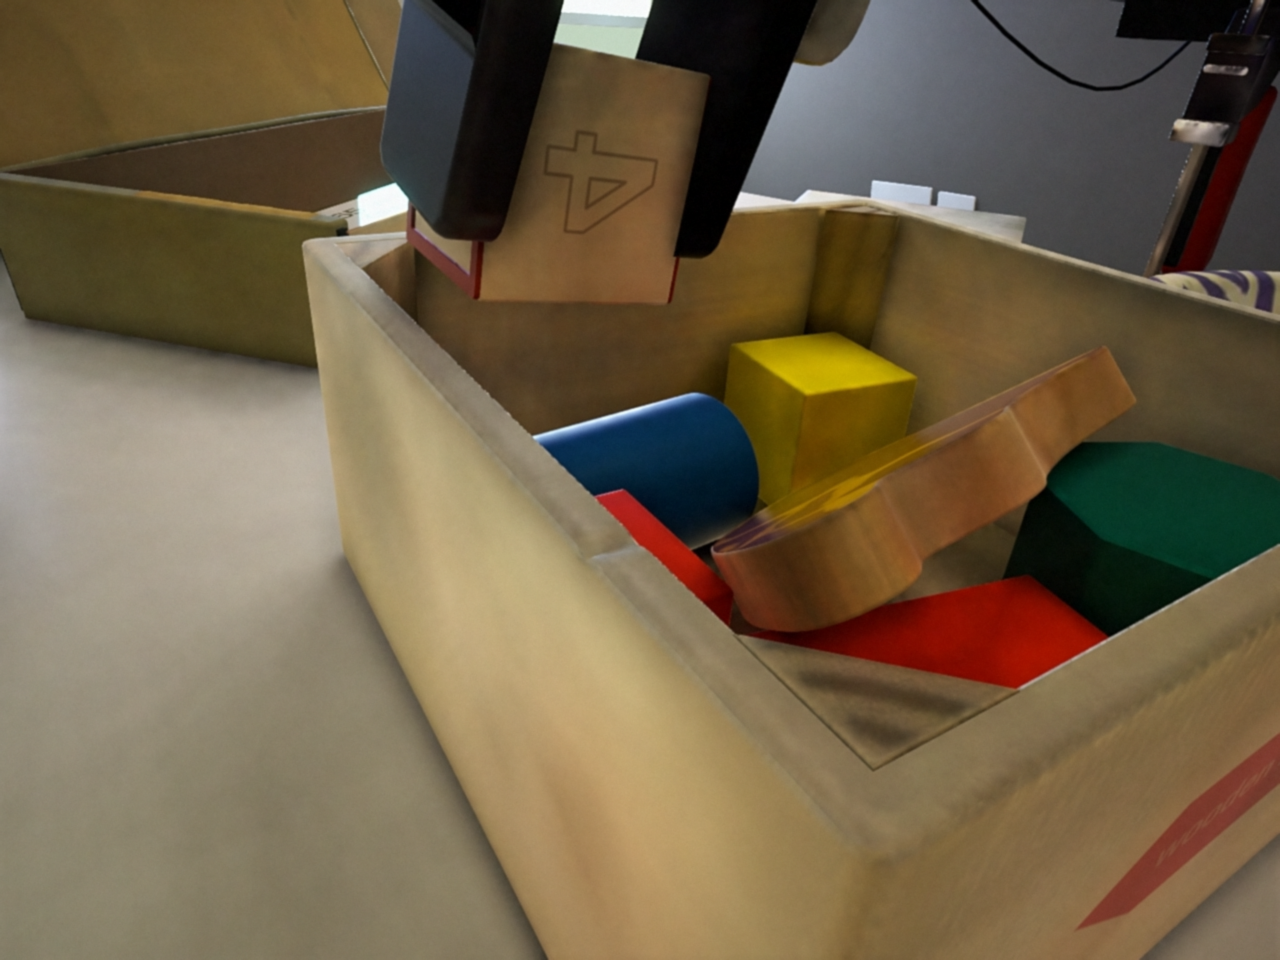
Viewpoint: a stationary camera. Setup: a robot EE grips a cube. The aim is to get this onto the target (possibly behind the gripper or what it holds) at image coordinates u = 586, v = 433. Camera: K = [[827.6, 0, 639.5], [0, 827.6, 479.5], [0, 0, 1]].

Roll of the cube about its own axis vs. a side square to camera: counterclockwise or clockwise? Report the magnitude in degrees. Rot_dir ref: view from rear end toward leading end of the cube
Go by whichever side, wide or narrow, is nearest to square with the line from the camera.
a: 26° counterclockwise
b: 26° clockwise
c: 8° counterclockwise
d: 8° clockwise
a
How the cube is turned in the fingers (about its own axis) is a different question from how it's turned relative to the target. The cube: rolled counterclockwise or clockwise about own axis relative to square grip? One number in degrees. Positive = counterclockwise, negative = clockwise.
-7
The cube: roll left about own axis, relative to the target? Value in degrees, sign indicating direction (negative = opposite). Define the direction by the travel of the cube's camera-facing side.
7
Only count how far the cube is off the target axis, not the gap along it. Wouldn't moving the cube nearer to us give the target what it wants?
No
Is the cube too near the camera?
Yes
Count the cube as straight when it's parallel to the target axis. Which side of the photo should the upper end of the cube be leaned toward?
The left.
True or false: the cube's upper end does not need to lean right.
true
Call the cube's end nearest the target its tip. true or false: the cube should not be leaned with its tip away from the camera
false
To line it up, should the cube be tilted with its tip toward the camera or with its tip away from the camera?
Tilt it 2° with its tip away from the camera.
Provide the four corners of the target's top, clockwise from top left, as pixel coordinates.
[405, 464], [697, 387], [736, 408], [437, 495]
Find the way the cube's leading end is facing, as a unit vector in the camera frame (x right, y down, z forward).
[-0.18, 0.88, 0.45]
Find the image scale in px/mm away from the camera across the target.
2.6
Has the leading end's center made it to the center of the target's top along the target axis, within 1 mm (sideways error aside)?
No
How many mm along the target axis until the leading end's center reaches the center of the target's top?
31 mm
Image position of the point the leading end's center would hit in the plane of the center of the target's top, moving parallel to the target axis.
[535, 459]
